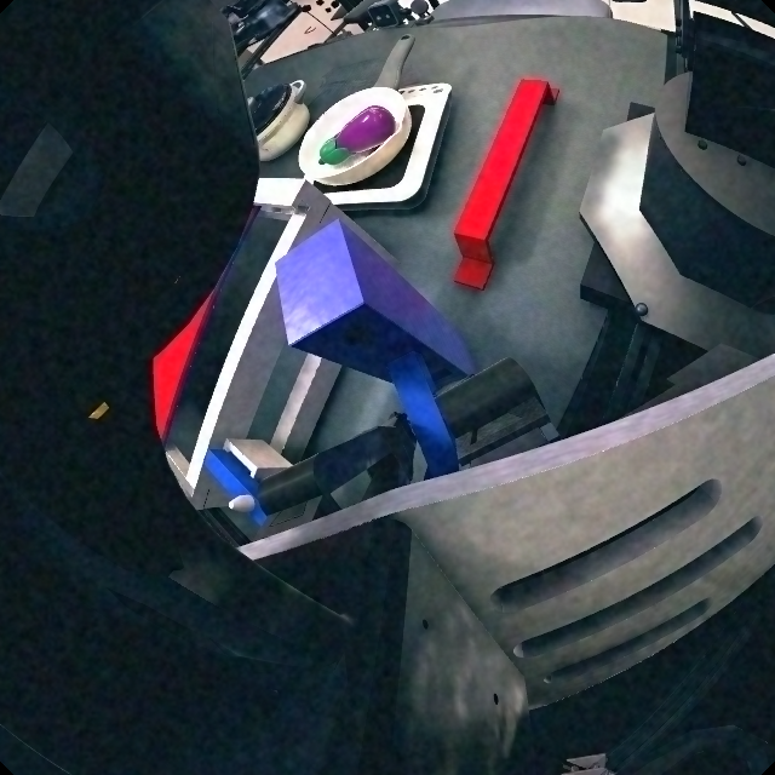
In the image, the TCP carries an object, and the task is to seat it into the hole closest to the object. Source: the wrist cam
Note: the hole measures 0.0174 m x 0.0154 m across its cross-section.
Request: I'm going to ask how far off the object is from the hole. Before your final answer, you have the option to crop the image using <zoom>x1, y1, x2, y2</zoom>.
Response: <zoom>320, 290, 510, 480</zoom>
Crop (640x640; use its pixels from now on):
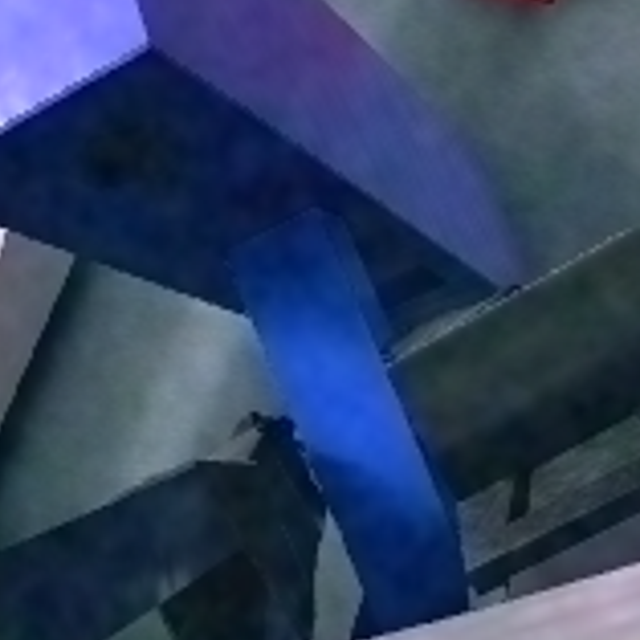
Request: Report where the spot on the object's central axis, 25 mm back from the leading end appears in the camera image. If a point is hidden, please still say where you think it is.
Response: (357, 407)
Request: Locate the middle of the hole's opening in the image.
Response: (287, 239)
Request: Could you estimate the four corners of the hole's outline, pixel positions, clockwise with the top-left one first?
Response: (209, 252), (319, 200), (361, 226), (258, 274)
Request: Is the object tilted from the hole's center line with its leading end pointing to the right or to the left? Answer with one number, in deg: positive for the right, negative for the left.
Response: -5
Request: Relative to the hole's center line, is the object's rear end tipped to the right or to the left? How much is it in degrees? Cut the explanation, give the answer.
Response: Right, 5°
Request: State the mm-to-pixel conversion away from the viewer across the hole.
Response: 2.5
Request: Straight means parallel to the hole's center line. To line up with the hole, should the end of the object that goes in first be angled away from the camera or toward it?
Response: away
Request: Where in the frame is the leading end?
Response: (283, 233)
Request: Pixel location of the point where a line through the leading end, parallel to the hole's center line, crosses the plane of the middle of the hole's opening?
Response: (277, 213)
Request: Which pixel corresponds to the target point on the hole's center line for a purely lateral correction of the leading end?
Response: (293, 258)
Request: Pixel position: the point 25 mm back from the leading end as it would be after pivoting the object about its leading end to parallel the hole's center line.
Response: (340, 408)
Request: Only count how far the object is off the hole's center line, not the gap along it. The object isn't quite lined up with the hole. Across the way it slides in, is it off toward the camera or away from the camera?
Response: toward
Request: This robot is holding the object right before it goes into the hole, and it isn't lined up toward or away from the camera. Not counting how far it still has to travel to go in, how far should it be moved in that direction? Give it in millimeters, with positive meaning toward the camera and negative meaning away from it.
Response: -10.4 mm
